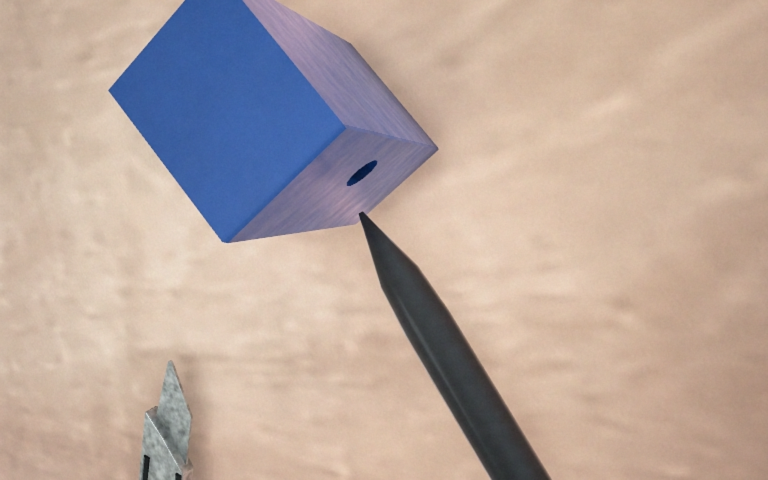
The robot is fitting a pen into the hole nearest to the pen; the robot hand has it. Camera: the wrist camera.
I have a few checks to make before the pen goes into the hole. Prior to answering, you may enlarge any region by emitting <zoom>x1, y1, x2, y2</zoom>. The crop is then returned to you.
<zoom>240, 90, 470, 320</zoom>
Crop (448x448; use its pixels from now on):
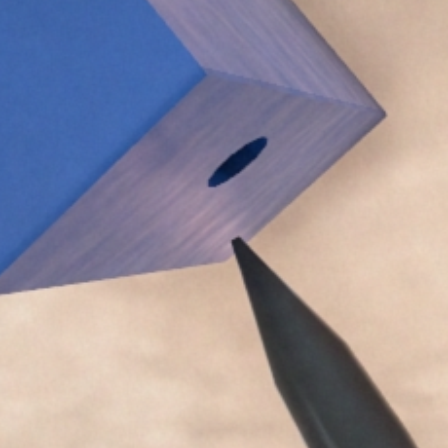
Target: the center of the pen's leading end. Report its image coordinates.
(235, 239)
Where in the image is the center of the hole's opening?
(237, 162)
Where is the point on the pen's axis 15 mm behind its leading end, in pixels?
(315, 373)
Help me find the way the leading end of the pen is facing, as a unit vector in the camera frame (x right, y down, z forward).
[-0.51, -0.85, 0.16]
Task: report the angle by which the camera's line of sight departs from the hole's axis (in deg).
76
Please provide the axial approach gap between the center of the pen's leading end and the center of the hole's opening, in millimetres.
6
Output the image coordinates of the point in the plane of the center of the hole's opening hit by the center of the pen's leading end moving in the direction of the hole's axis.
(197, 192)
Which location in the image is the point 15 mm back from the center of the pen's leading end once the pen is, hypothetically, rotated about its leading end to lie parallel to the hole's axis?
(333, 361)
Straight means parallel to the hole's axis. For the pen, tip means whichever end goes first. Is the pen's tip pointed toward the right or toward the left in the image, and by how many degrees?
Toward the right, 7°
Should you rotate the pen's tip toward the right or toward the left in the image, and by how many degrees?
Toward the left, 7°
